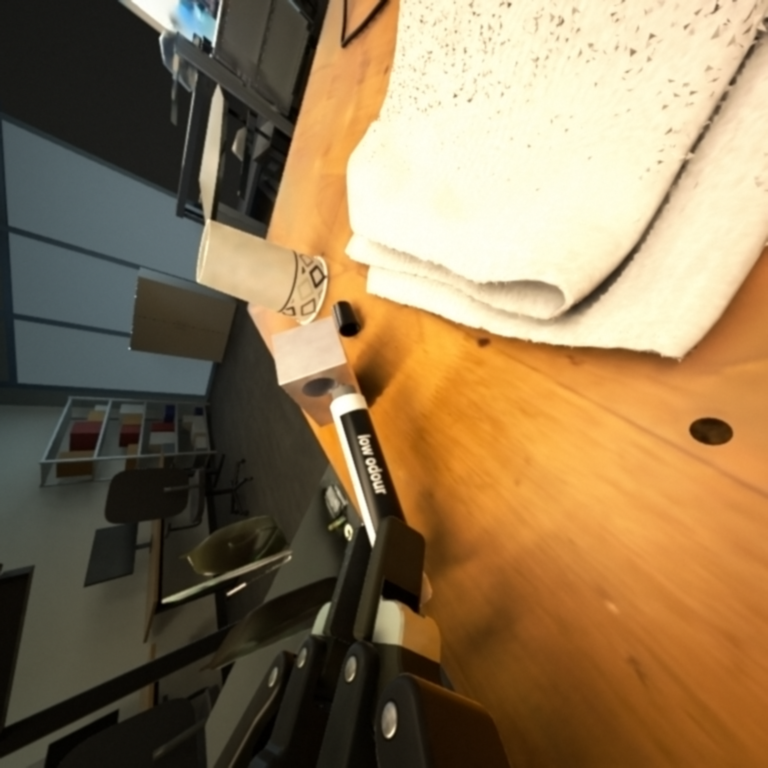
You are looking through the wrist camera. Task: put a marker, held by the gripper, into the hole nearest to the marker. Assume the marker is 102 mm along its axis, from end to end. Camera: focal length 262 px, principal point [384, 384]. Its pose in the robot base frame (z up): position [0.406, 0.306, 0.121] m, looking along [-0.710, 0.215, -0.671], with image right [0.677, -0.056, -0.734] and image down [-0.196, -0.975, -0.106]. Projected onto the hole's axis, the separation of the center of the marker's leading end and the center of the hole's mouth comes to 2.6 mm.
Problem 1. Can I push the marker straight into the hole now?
No. Tilt the marker's back end 6.8° toward the viewer, pivoting on its leading end. Shift the marker 0.0118 m to the left and 0.0022 m away from the viewer. Then slide it straight in.

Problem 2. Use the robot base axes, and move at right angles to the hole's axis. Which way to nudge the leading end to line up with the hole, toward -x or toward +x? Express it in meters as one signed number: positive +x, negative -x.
-0.0082

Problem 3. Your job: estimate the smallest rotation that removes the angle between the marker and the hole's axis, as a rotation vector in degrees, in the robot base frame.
[-5, -2, 5]

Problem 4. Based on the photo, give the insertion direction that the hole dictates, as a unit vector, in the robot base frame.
[-0.40, 0.92, 0.00]

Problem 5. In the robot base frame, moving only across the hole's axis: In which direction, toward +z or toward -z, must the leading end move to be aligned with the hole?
+z

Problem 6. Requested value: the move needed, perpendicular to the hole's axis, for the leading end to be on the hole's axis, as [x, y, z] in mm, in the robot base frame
[-8.2, -3.6, 8.0]
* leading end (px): [341, 383]
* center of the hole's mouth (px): [320, 387]
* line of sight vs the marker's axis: 64.9°
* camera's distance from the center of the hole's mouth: 15.0 cm
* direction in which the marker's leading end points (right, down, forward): [-0.34, -0.86, 0.37]
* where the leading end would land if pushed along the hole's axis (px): [340, 380]
